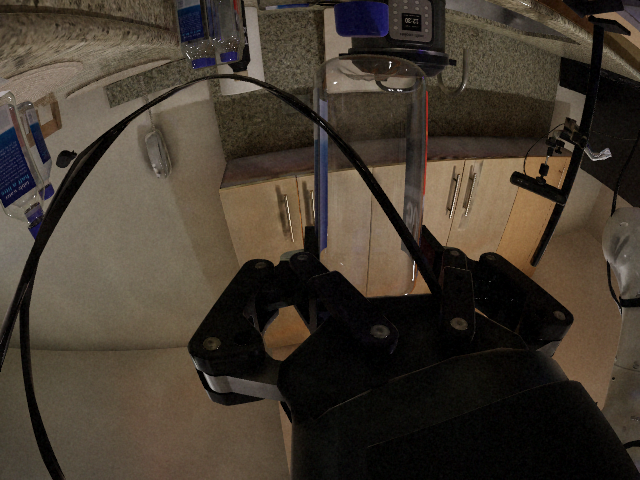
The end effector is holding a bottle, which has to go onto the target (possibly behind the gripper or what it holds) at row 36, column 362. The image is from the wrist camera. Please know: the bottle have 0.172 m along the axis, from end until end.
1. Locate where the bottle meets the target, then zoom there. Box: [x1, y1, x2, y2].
[300, 0, 520, 220]
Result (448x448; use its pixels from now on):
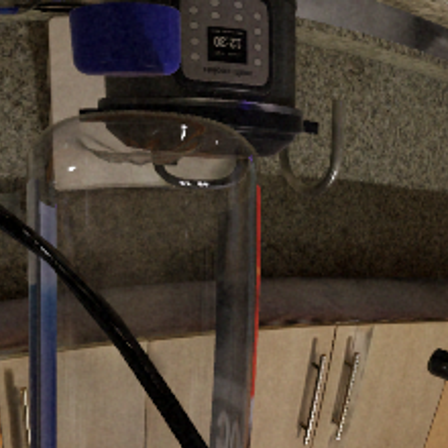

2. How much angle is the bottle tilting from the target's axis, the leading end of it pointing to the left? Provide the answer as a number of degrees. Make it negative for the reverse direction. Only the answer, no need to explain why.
-0.1

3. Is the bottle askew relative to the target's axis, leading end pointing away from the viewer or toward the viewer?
away

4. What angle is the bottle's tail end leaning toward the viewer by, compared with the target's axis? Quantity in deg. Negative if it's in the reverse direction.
20.0
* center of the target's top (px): (127, 74)
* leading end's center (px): (140, 135)
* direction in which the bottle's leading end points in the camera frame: [-0.01, -0.95, -0.32]
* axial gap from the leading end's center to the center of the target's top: 19 mm
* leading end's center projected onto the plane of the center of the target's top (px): (138, 73)
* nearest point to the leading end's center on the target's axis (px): (129, 134)
